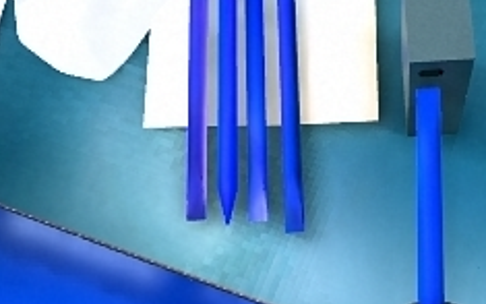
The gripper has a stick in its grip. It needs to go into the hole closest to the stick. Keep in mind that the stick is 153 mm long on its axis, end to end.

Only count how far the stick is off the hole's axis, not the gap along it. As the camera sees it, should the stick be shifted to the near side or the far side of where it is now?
the far side
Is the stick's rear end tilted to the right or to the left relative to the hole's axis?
Left
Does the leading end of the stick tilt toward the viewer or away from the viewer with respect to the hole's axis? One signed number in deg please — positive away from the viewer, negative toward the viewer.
5
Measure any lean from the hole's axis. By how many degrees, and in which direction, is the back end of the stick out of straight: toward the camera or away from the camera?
5°, toward the camera
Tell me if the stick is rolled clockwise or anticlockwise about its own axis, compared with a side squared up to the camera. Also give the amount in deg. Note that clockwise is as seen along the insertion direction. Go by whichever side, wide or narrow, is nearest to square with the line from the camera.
Can't tell exactly from this view: somewhere between 26° clockwise and 14° anticlockwise. A closer look or another angle would help.
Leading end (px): (428,88)
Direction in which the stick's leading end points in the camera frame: [0.00, -0.94, 0.33]
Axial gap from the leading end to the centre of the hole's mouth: 8.4 mm
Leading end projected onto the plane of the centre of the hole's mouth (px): (426,66)
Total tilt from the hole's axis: 6°
